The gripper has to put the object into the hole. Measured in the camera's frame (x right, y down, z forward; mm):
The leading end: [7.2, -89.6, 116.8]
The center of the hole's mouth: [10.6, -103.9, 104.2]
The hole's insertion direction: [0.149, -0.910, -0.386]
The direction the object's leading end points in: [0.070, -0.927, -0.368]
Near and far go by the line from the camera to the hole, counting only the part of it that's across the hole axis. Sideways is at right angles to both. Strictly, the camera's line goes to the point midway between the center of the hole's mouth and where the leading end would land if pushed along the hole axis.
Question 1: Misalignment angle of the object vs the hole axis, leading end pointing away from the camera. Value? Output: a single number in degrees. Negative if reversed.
1

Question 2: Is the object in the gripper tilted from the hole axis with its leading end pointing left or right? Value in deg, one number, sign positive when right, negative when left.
-5

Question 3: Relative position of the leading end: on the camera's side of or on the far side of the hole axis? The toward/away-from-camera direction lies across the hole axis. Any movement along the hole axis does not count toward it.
far side

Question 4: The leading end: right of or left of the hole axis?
left
